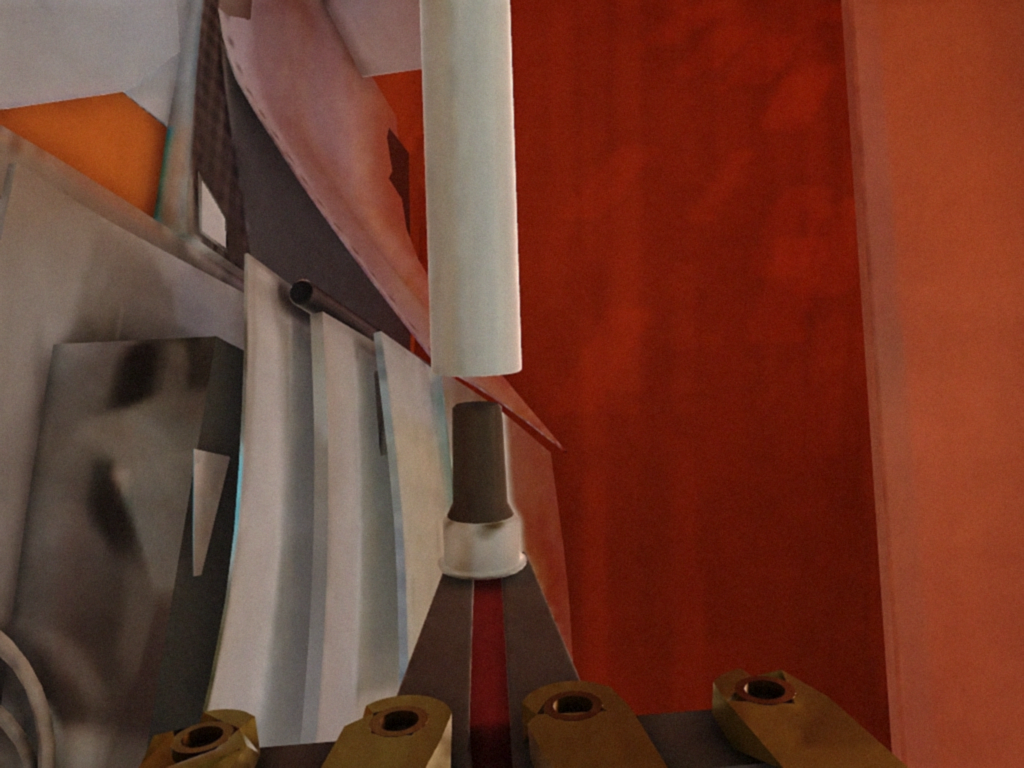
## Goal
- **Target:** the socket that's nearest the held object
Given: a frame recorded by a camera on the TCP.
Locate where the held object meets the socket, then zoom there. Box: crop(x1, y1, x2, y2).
crop(390, 280, 680, 570)
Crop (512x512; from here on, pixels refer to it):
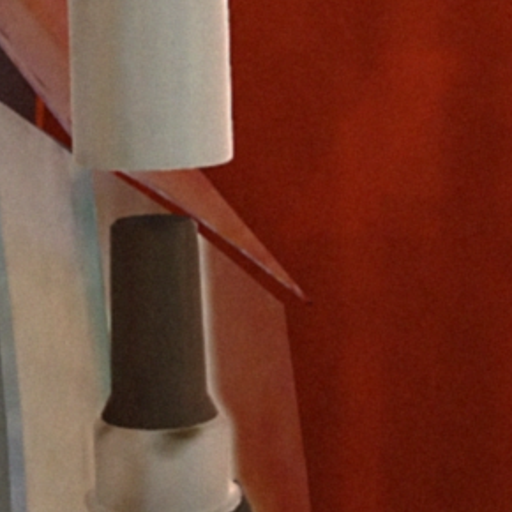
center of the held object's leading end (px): [153, 219]
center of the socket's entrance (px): [153, 160]
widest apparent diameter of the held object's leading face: 89 px
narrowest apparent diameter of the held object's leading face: 12 px
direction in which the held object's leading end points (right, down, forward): [-0.03, -0.99, -0.12]
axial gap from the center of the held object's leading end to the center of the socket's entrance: 5 mm
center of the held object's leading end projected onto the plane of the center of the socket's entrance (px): [151, 163]
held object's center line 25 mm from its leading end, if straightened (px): [163, 477]
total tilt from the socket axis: 0°
